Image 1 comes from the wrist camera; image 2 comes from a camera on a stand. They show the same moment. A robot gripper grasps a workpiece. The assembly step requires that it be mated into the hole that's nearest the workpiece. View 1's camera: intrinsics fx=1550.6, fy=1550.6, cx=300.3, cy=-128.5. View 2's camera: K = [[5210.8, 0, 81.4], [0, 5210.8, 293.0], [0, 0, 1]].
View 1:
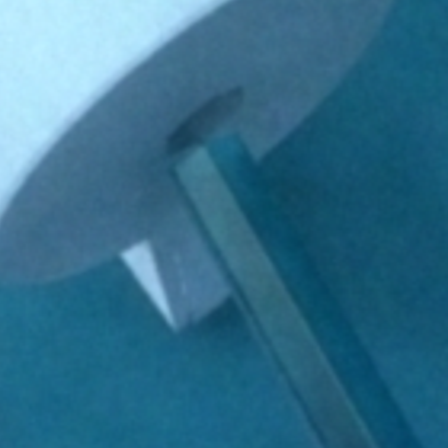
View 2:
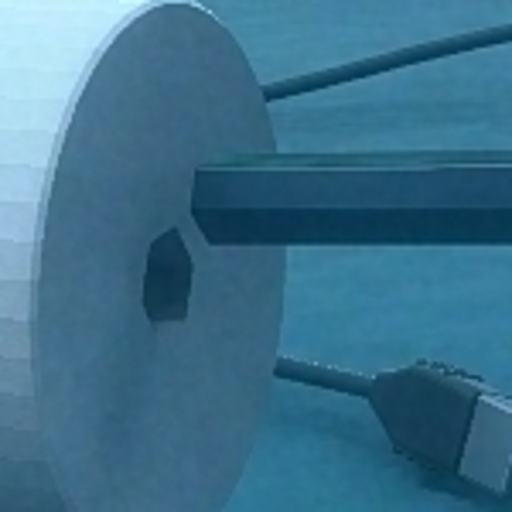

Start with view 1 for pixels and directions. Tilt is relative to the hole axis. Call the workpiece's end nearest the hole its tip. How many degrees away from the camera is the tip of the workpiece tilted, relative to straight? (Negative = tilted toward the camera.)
3°

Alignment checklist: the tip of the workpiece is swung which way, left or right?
right

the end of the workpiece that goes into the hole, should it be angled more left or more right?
left

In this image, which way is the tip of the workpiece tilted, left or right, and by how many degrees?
Right, 7 degrees

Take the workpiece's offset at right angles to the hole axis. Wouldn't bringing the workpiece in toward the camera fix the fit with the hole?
No

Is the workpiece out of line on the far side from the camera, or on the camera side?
On the camera side, 8 mm.

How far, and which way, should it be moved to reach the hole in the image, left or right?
2 mm right
